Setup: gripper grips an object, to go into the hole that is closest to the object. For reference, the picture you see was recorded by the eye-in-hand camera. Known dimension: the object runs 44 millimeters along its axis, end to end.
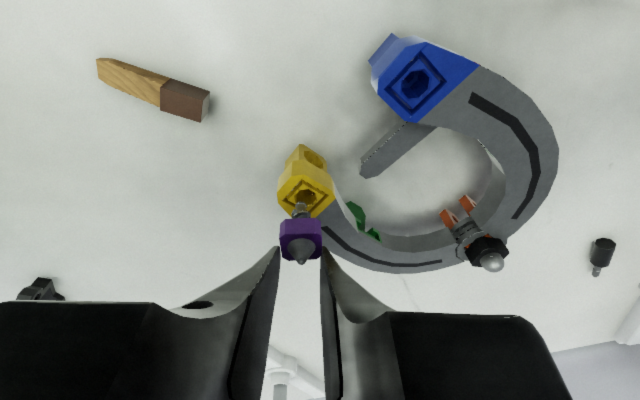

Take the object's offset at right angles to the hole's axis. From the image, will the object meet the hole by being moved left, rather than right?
No
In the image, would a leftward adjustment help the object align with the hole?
No
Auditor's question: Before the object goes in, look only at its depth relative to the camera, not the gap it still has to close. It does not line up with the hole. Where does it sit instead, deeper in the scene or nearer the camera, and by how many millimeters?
Deeper in the scene, 3.1 mm
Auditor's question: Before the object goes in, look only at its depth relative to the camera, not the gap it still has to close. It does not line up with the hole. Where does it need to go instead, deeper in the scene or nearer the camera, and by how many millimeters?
Nearer the camera, 3.1 mm
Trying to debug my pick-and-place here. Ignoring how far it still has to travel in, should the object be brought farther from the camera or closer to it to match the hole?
Closer
